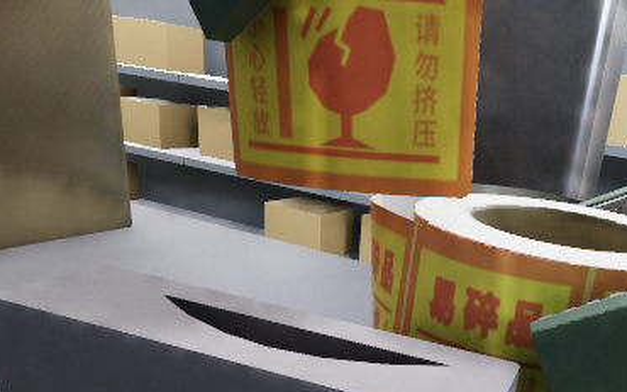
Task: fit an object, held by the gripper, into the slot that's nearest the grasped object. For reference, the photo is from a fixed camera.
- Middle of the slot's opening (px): [284, 337]
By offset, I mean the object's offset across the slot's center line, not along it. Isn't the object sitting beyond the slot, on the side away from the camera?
Yes
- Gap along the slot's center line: 19.4 mm
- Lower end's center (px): [338, 188]
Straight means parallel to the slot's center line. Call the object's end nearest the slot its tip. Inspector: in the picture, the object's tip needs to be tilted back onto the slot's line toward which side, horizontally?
Left
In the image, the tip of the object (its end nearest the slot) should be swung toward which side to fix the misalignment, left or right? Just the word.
left
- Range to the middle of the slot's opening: 9.9 cm
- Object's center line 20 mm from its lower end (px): [336, 76]
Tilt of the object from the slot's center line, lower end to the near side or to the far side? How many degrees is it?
Near side, 2 deg
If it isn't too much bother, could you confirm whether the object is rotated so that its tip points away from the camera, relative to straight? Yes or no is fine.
No
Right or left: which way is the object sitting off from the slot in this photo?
right
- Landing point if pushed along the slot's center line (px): [334, 282]
